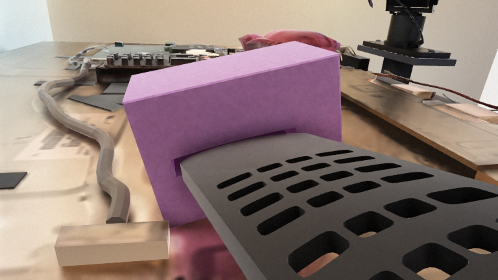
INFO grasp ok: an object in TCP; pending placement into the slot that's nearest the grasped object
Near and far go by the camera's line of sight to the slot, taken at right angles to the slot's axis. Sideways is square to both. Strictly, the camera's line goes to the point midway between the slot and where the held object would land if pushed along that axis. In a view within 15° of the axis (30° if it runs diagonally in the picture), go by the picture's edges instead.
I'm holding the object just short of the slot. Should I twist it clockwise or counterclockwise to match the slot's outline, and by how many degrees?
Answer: Counterclockwise, 5 degrees.

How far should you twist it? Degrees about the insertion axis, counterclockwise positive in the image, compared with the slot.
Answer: +5

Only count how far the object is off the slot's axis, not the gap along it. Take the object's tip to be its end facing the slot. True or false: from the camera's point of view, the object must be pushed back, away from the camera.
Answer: True

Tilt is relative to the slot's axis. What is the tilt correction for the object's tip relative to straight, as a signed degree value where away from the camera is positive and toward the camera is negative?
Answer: -8°

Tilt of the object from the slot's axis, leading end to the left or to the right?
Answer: Left

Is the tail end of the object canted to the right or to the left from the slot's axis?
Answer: Right
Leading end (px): (240,150)
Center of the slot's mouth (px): (237,150)
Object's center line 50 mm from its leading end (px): (313,190)
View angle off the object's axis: 24°
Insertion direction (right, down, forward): [-0.26, -0.39, 0.89]
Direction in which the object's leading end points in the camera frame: [-0.38, -0.17, 0.91]
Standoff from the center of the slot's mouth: 2.3 mm
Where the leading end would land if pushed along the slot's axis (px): (239,147)
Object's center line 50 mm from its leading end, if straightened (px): (288,234)
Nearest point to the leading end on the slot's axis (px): (238,153)
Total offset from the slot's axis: 1.5 mm
